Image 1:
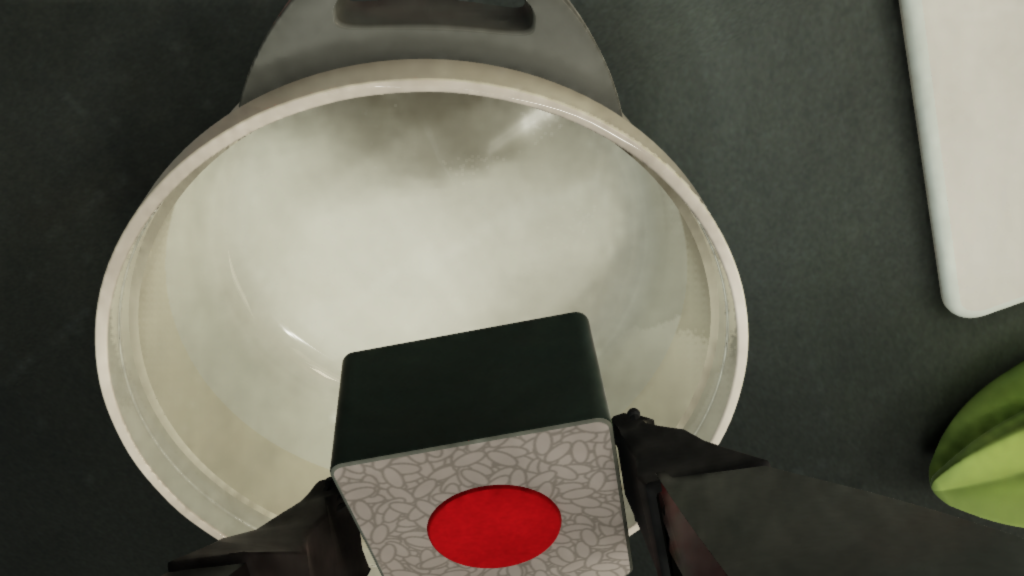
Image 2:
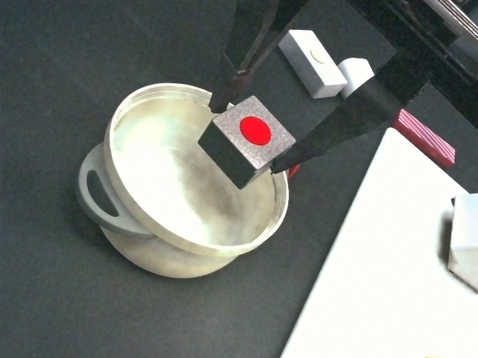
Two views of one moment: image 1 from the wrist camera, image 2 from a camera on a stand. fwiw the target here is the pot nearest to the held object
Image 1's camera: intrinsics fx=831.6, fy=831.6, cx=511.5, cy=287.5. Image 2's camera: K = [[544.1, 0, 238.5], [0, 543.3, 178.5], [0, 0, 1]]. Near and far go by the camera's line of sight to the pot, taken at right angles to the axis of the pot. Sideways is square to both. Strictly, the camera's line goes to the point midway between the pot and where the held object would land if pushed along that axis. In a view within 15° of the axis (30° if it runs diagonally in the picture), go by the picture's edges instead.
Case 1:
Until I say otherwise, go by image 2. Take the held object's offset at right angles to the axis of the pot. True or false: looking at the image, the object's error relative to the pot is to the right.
True
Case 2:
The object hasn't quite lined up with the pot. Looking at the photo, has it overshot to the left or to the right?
It has overshot to the right.
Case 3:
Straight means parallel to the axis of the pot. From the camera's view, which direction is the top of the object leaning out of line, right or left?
Left
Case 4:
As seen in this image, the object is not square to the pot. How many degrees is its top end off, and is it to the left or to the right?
2 degrees, to the left
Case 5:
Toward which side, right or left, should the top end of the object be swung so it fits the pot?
right
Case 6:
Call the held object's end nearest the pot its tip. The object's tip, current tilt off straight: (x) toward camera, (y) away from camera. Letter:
y
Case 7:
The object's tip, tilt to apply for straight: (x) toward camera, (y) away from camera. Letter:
x
